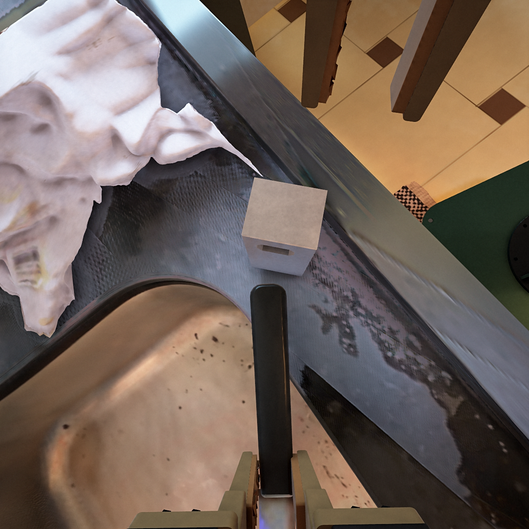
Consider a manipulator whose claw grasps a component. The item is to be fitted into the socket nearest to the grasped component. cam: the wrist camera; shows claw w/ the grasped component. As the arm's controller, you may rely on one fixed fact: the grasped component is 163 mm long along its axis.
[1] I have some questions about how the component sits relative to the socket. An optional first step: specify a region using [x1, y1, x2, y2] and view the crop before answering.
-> [150, 210, 350, 410]
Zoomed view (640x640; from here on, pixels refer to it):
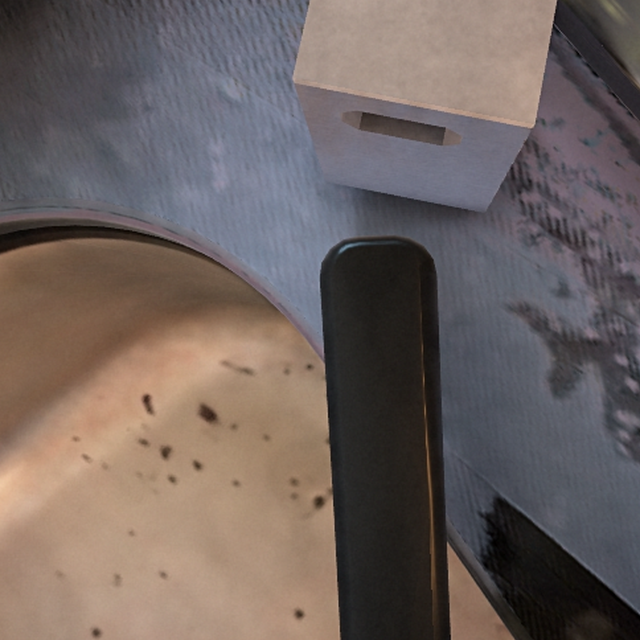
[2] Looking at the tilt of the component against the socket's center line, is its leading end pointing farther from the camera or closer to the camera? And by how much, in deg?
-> 4.1° farther
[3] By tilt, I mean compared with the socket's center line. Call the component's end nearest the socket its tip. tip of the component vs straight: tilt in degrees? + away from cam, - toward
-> +4.1°
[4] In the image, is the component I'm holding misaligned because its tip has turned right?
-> No
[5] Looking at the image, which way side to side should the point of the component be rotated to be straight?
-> Right
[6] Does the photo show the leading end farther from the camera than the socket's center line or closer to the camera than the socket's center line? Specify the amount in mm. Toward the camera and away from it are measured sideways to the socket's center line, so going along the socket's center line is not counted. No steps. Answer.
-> 0.5 mm farther
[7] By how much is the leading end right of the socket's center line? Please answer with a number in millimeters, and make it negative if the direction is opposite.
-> -0.5
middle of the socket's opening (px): [400, 128]
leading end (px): [375, 238]
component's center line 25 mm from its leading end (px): [383, 404]
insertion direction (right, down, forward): [0.20, -0.96, 0.19]
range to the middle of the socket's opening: 16.2 cm
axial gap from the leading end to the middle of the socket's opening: 17.7 mm
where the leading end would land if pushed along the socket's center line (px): [397, 128]
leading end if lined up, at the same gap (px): [378, 238]
